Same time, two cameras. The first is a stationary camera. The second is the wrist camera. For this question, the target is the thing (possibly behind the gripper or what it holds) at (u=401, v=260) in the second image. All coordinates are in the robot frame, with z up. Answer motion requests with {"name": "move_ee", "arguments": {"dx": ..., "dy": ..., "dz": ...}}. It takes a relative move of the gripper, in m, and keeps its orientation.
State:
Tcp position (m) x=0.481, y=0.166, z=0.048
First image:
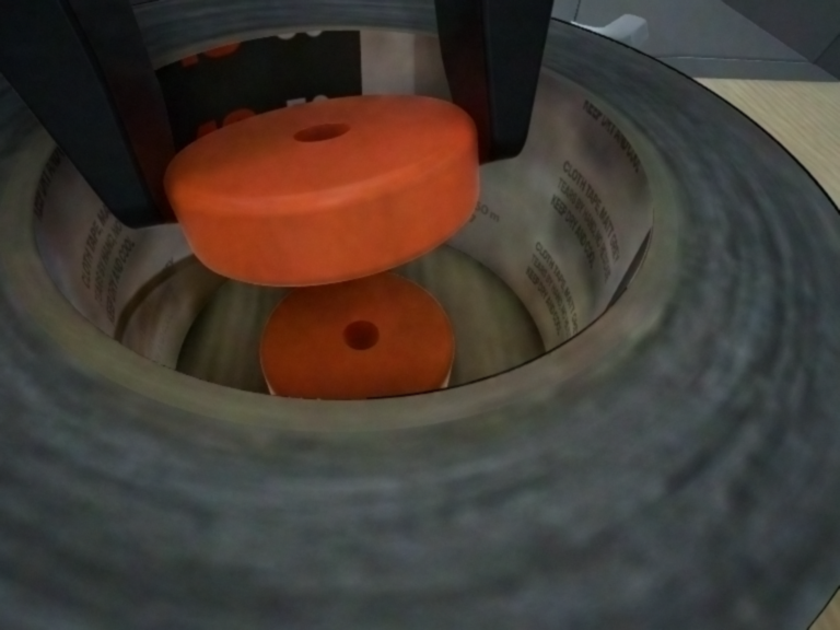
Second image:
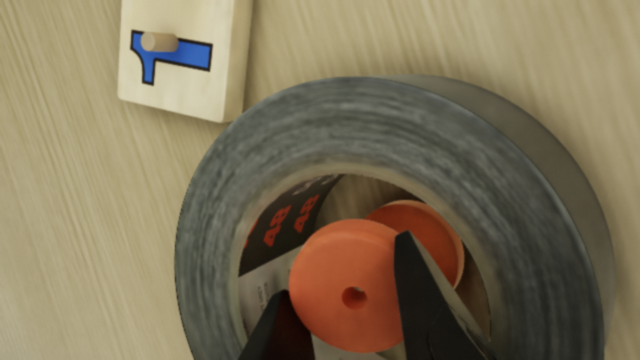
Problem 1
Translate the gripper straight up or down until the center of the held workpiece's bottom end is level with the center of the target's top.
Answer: {"name": "move_ee", "arguments": {"dx": 0.000, "dy": 0.000, "dz": -0.032}}
